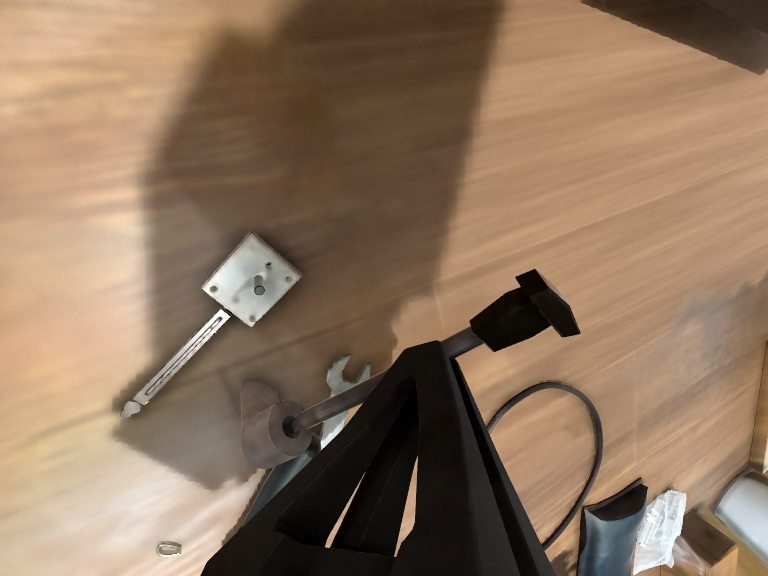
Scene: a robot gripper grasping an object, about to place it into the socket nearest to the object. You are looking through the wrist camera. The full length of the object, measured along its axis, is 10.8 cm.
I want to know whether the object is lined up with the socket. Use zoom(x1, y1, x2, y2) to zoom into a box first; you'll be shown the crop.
zoom(280, 370, 380, 470)
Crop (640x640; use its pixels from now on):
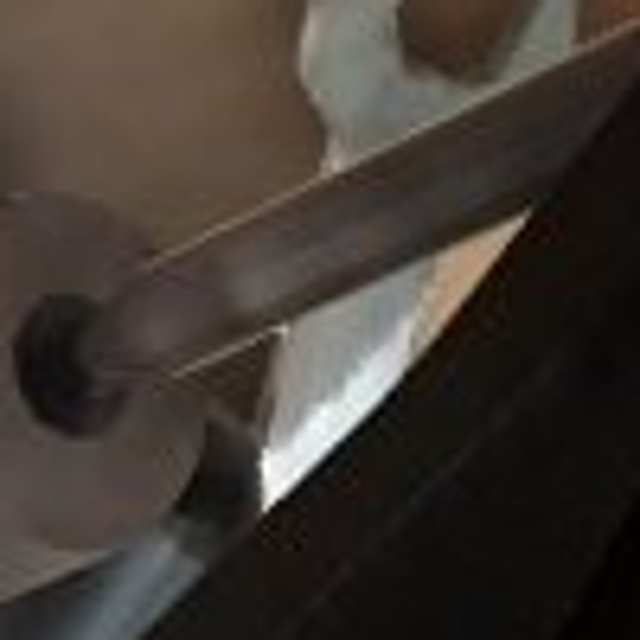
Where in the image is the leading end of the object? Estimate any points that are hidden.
[94, 353]
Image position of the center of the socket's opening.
[74, 364]
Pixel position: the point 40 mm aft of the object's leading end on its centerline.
[608, 94]
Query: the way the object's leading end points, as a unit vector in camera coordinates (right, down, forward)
[-0.80, 0.49, 0.33]
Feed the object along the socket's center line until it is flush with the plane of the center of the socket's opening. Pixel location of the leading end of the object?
[73, 364]
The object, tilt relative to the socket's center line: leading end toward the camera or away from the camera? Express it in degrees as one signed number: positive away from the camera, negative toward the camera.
-6
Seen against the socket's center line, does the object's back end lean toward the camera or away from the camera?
away
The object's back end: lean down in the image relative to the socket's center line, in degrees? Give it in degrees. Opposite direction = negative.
0
